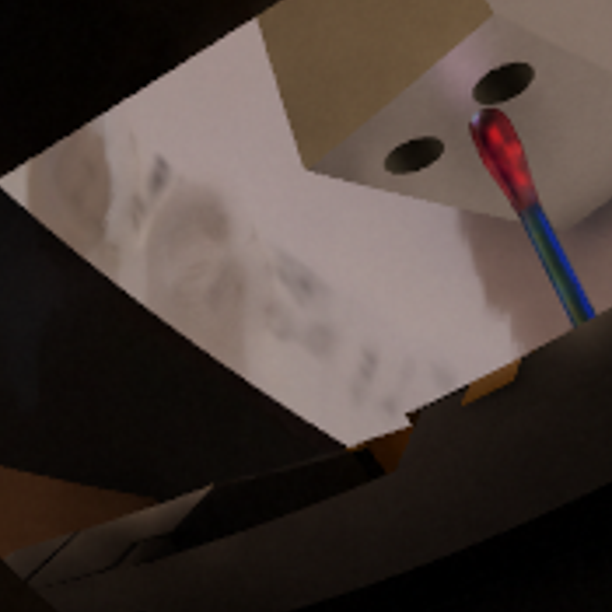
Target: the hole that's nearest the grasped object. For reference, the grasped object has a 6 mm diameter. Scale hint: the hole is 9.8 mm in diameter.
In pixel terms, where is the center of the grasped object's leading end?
[482, 111]
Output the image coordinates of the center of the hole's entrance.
[503, 84]
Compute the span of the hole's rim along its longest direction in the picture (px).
67
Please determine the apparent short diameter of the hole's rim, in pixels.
34
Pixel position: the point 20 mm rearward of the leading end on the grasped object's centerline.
[536, 224]
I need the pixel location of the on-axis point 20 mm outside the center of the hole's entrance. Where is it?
[562, 196]
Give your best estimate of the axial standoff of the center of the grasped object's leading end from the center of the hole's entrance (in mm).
1
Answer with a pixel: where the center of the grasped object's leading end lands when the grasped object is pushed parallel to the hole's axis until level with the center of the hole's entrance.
[479, 105]
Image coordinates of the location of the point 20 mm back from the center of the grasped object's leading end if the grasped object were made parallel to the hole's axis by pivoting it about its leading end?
[539, 225]
